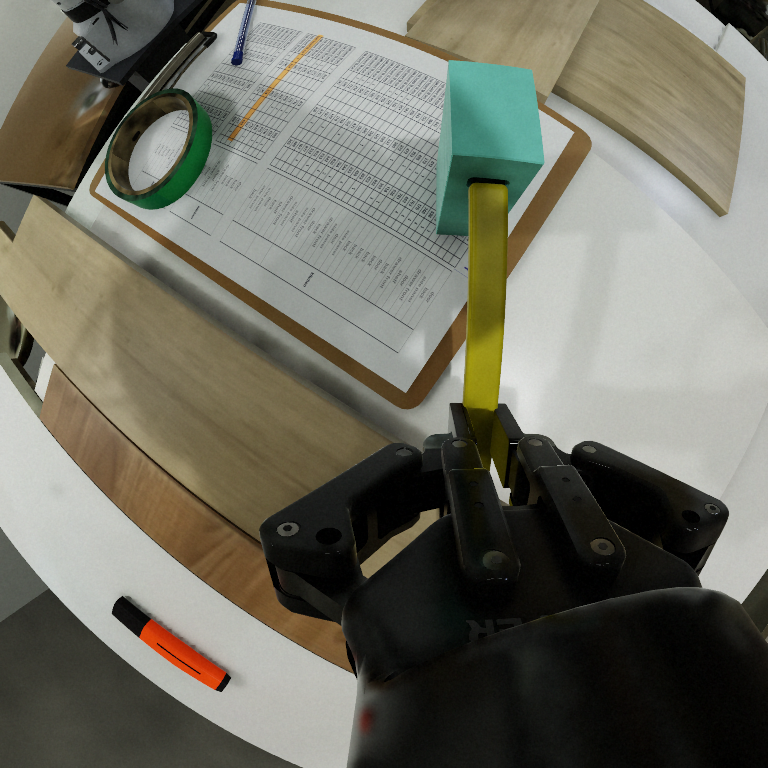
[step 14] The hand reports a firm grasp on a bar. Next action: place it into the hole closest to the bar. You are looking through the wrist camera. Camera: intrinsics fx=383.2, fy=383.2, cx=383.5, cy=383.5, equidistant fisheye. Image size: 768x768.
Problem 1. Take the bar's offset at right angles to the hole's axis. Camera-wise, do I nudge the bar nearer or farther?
farther
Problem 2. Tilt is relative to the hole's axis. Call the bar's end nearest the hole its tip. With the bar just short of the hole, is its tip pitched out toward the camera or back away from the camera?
Out toward the camera
